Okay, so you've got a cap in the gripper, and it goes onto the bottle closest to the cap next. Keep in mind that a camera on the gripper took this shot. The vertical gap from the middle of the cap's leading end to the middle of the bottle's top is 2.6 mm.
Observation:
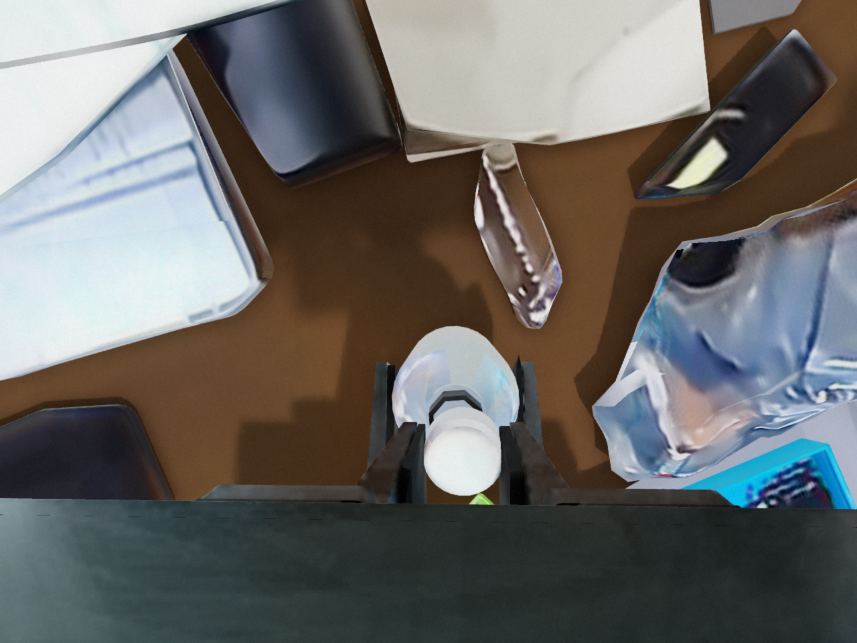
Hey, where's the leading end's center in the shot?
(463, 443)
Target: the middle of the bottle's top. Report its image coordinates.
(456, 422)
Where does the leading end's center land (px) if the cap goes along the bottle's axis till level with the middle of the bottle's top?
(463, 440)
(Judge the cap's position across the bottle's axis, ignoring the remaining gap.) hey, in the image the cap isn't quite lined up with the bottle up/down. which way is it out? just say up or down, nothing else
down
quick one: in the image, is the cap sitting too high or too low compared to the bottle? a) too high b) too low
b
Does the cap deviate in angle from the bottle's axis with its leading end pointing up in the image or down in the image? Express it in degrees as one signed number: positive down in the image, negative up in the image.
-5
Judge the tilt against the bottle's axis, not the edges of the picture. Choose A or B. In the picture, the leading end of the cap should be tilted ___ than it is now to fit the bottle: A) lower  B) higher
A
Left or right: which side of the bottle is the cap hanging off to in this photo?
right
